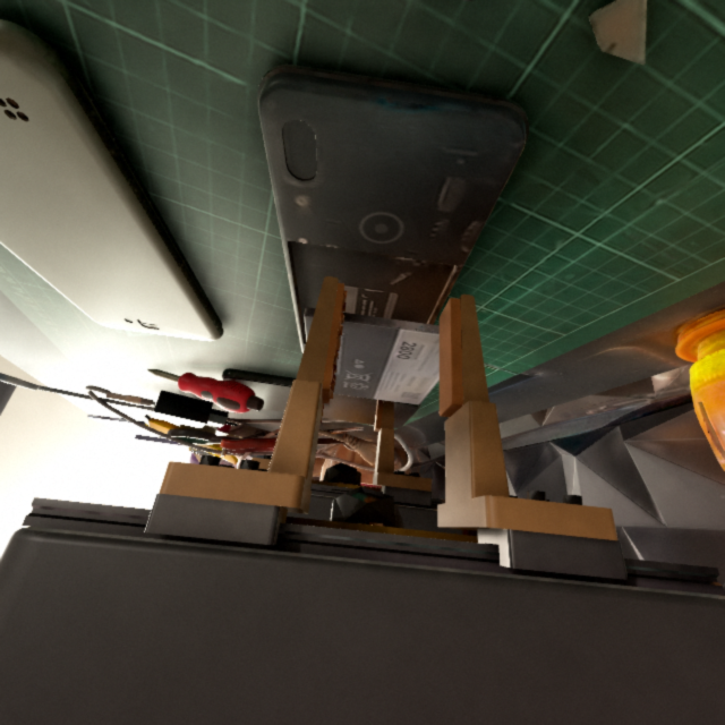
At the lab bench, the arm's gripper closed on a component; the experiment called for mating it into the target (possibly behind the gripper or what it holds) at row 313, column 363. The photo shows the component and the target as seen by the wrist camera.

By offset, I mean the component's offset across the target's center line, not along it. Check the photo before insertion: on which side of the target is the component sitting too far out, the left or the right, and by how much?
The right, 7.9 mm

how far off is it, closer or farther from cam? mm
farther, 3.9 mm

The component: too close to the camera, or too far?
Too far
